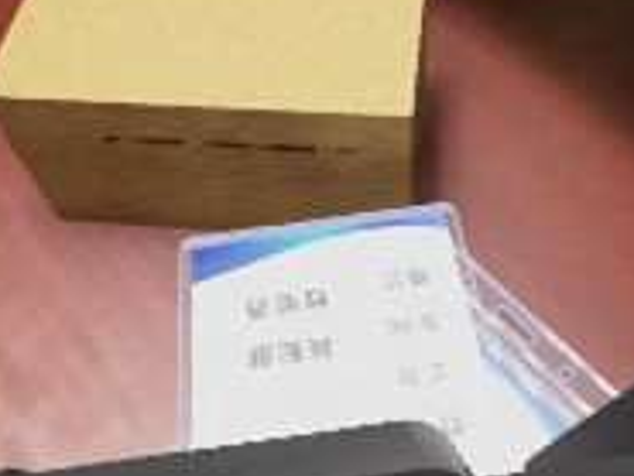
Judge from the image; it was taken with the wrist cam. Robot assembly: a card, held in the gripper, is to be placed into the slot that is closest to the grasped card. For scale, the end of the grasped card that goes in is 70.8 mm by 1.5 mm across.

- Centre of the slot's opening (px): (228, 145)
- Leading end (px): (317, 220)
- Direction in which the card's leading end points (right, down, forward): [-0.12, -0.75, 0.66]
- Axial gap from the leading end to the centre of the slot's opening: 21 mm
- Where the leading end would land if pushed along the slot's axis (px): (327, 156)
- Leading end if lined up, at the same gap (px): (212, 207)
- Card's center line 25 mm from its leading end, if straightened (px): (302, 307)
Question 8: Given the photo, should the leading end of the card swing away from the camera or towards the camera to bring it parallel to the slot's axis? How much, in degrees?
8 degrees towards
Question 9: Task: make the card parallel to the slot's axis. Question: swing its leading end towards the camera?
Yes
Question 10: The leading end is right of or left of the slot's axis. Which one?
Right
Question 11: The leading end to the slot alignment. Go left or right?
Left
